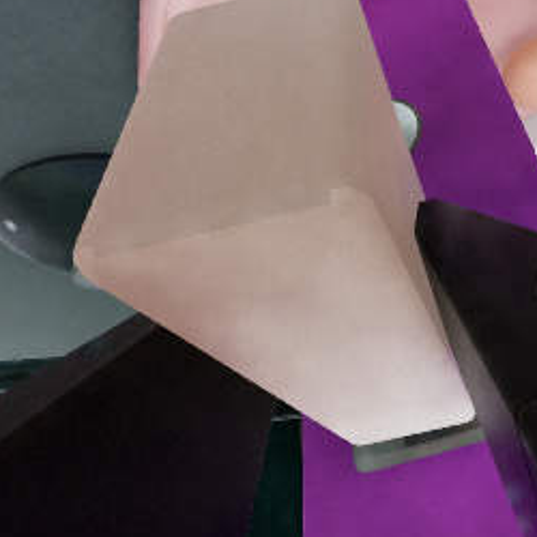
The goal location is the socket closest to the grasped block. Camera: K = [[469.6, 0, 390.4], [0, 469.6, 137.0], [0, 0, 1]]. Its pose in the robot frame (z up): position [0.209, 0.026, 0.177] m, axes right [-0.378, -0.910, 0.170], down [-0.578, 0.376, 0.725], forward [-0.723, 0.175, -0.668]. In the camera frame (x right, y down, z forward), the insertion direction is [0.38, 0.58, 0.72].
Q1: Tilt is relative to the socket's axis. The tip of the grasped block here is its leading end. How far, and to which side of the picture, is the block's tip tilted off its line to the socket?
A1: 8° to the left

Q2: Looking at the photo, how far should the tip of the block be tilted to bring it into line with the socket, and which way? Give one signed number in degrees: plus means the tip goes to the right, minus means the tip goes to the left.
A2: 8°

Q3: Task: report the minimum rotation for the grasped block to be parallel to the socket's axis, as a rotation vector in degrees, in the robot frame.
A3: [0, -2, 9]

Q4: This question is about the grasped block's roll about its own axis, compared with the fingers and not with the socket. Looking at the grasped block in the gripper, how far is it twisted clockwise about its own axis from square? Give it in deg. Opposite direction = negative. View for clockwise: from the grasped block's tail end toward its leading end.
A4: 3

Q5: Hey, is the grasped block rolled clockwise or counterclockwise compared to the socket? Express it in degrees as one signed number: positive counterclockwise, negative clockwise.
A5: -1

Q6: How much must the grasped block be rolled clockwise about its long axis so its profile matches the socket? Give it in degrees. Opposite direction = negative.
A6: -1

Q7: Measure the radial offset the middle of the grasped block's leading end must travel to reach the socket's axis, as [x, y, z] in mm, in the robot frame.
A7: [0.0, 0.1, -0.4]

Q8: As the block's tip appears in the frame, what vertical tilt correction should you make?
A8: Tip tilted up

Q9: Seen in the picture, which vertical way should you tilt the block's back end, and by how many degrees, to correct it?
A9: Down, 4°
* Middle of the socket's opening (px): (409, 343)
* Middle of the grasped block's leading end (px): (404, 341)
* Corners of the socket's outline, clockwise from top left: (346, 281), (448, 248), (493, 427), (361, 459)
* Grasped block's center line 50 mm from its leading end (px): (318, 204)
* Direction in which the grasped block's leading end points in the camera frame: [0.24, 0.66, 0.71]
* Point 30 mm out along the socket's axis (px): (344, 295)
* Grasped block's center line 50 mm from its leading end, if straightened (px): (262, 237)
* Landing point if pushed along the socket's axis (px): (410, 345)
